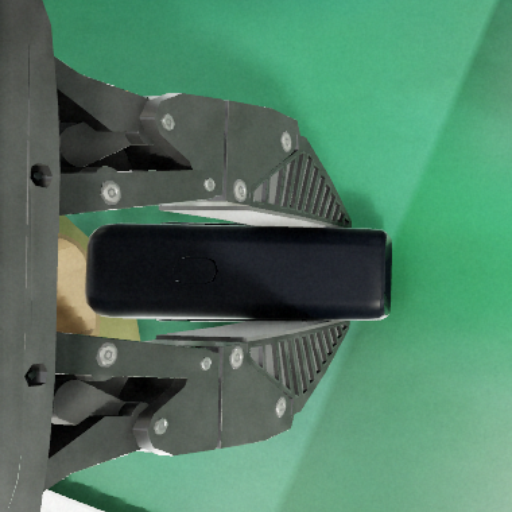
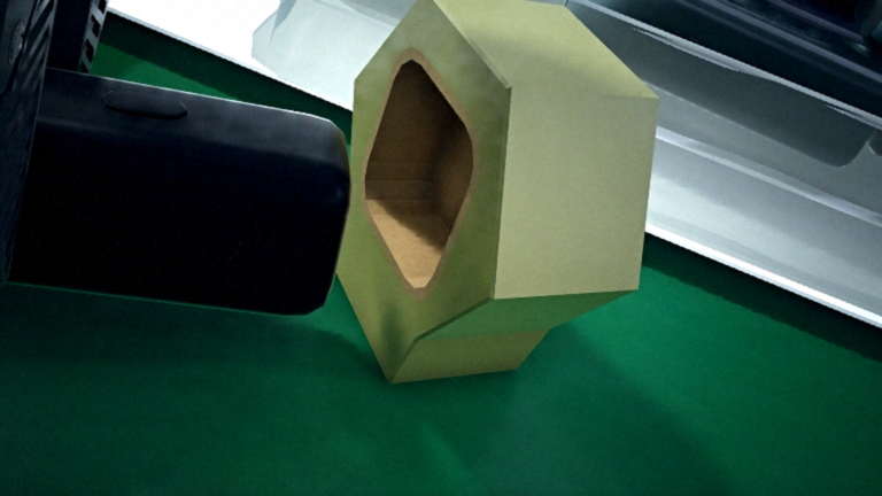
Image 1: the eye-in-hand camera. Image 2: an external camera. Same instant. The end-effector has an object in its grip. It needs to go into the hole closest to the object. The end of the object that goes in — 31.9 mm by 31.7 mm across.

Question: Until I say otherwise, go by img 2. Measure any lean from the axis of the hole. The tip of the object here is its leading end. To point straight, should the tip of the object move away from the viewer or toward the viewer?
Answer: away
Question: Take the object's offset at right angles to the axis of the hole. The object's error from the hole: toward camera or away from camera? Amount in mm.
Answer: Away from camera, 4.4 mm.
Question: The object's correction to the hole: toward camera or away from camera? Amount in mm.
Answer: Toward camera, 4.4 mm.
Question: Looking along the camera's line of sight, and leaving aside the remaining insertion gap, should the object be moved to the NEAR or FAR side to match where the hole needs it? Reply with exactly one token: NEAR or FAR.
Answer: NEAR
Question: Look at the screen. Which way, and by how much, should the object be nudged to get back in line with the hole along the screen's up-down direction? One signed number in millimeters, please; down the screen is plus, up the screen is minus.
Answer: -8.7 mm
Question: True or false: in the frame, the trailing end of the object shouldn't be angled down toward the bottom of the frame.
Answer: False
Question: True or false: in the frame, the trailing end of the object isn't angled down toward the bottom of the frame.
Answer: True
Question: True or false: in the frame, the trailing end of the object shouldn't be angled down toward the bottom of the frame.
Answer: False
